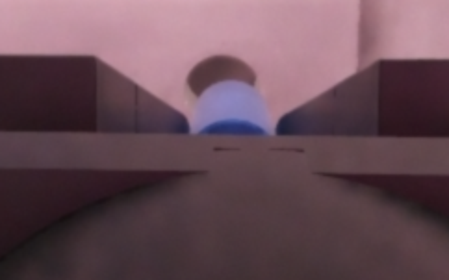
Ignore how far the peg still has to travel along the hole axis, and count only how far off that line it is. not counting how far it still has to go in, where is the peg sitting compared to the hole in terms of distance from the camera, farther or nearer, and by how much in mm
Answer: nearer, 1.5 mm
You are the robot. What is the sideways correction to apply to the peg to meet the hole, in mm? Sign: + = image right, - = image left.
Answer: -1.8 mm
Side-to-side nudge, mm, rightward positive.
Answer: -1.8 mm
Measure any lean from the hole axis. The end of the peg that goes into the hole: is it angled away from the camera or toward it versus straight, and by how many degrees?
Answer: Away from the camera, 12°
